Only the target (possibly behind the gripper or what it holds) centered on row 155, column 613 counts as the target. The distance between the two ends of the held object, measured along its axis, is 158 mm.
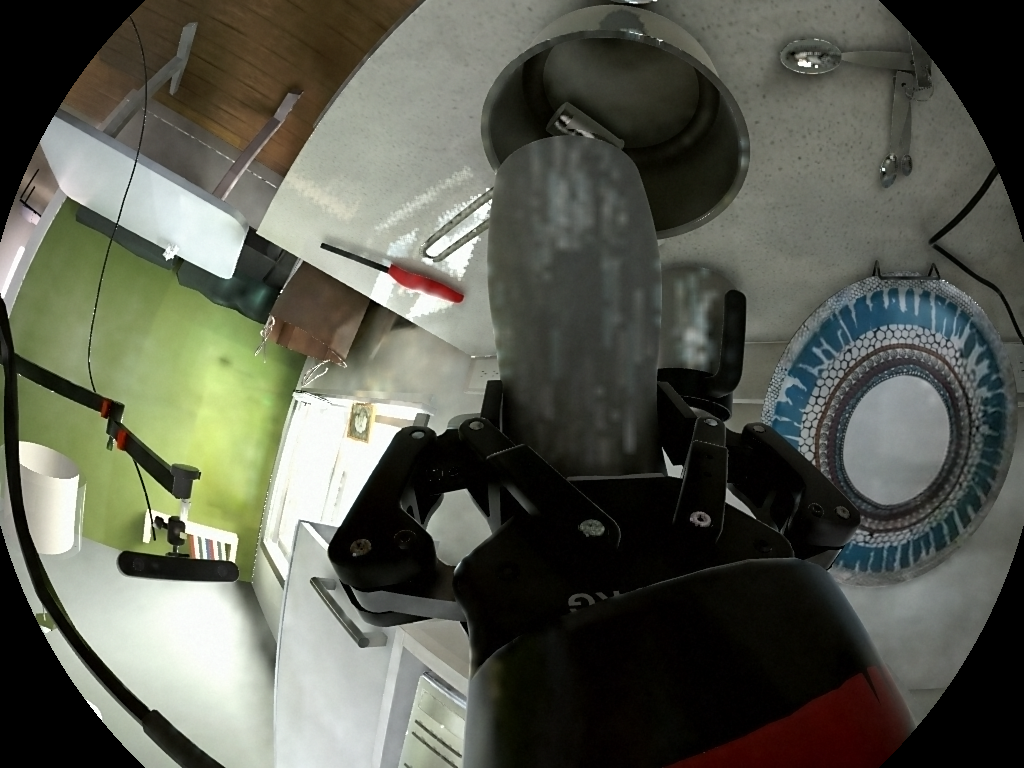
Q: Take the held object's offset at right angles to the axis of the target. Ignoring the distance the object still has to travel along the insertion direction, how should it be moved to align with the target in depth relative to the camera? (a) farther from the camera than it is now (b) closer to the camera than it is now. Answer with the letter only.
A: a

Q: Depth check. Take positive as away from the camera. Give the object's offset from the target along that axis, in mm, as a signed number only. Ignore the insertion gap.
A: -4

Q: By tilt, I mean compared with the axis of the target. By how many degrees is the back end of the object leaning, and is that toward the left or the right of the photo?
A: 13.2°, toward the right.

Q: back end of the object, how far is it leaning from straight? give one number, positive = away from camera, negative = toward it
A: +7.6°

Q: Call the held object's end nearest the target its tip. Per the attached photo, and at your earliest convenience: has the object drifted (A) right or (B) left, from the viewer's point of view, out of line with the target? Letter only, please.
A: B

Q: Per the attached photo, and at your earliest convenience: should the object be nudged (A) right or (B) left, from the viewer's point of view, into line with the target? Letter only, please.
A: A

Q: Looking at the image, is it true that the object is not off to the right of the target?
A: Yes
